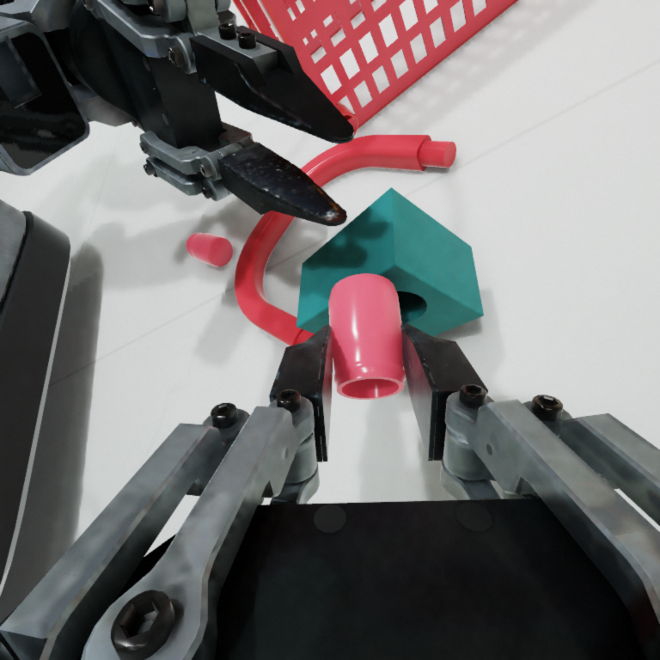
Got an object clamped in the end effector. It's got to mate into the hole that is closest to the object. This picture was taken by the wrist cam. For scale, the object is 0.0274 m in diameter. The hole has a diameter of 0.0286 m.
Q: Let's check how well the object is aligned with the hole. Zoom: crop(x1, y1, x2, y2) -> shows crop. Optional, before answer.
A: crop(250, 190, 490, 430)
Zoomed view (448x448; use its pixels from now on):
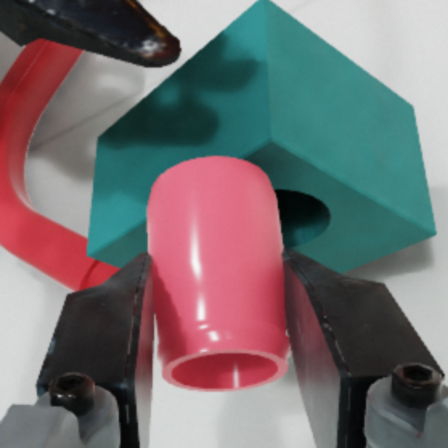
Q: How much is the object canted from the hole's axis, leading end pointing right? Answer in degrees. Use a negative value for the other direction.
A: -4
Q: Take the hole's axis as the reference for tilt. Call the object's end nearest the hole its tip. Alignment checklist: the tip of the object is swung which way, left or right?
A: left
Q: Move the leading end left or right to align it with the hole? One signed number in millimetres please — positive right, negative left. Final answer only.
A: +13
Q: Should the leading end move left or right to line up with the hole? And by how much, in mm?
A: 13 mm right
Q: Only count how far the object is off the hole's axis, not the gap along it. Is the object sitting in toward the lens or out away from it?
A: in
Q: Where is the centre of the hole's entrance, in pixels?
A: (269, 222)
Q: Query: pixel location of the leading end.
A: (209, 187)
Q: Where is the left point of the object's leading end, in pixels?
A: (150, 193)
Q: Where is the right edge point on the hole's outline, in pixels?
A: (330, 220)
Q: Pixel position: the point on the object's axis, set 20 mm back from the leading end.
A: (216, 268)
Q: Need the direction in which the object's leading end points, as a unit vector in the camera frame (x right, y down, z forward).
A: [-0.02, -0.87, 0.48]
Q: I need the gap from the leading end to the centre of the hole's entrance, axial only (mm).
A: 2
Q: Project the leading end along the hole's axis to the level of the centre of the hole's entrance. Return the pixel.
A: (209, 181)
